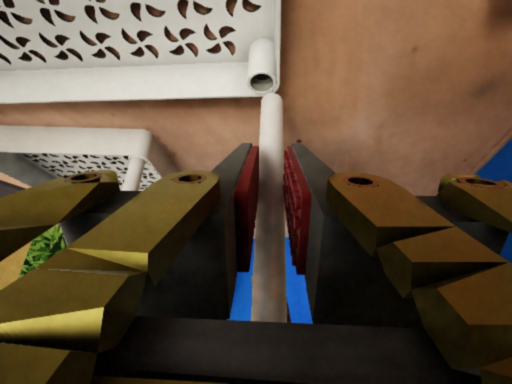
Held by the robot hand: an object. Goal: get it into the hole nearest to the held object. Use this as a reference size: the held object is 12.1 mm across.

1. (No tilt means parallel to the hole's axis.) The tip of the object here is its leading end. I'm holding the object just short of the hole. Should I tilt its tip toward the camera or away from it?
Toward the camera.
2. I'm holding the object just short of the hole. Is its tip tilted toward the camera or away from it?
Away from the camera.
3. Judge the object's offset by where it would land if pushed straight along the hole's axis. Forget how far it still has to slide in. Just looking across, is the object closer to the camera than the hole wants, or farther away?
farther away
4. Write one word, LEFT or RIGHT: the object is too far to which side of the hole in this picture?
RIGHT
